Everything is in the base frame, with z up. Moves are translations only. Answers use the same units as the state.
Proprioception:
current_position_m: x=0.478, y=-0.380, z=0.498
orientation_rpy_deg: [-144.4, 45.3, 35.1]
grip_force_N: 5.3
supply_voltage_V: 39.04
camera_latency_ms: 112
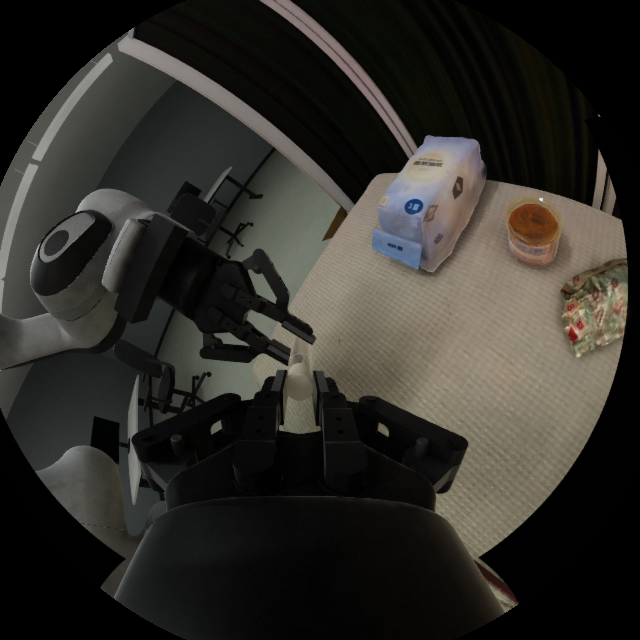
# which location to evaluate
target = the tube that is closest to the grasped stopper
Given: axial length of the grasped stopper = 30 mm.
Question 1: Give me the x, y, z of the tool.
x=0.478, y=-0.380, z=0.498
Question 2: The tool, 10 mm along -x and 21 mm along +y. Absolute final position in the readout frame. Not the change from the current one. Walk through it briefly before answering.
Now at x=0.478, y=-0.380, z=0.498
Move by x=-0.010, y=0.021, z=0.000
x: 0.478 - 0.010 = 0.468
y: -0.380 + 0.021 = -0.359
z: 0.498 + 0.000 = 0.498
=> x=0.468, y=-0.359, z=0.498
